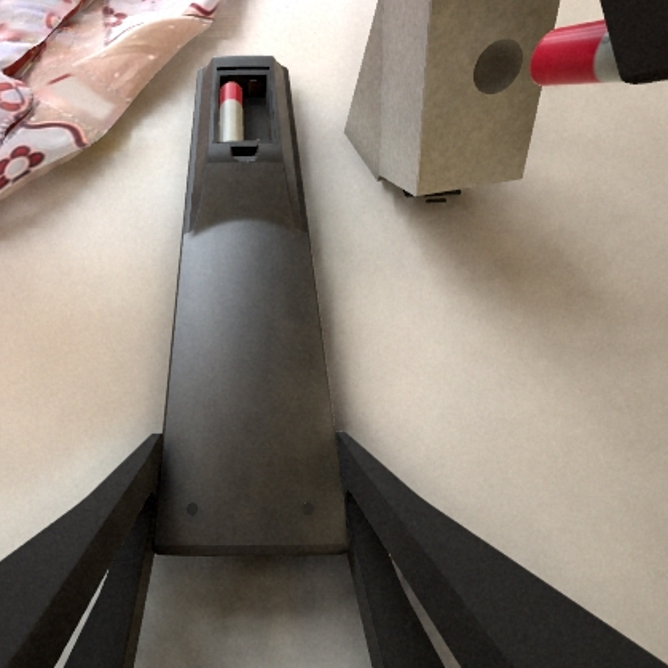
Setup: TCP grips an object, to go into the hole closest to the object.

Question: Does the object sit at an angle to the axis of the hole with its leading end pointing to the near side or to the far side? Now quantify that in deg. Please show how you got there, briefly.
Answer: If it were straight, the object would be seen about 35° from end-on
It's seen about 47° from end-on
Its tail end leans 47 - 35 = 12° to the far side, so its leading end points to the near side
So: Near side, 12°

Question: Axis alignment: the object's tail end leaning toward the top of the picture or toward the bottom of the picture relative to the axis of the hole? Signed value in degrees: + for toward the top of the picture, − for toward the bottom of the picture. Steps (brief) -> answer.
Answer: Leading end at [545, 58]
10 mm back along its center line: [593, 52]
If it were straight, that would be at [583, 54]
The difference has a component of 0.6 px toward the top of the picture
At about 6.65 px/mm, that's 0.6 / 6.65 = 0.1 mm
Its tail end leans asin(0.1 / 10) = 1° that way, so its leading end points toward the bottom of the picture
So: 1

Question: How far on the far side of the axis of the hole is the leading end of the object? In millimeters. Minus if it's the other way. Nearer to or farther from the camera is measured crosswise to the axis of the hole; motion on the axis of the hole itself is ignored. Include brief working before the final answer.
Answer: Leading end at [545, 58], hole at [497, 67]
Gap along the axis ≈ 34.9 mm
Pushed straight in, it lands at [460, 67]
Its miss has a component of 38.6 px to the near side
Scale that way ≈ 3.47 px/mm
Offset = 38.6 / 3.47 = 11.1 mm
So: -11.1

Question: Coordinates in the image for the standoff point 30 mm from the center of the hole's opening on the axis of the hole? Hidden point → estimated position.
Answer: [579, 60]

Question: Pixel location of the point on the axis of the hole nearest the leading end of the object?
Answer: [597, 58]

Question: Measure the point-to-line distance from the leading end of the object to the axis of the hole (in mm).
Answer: 11.2 mm
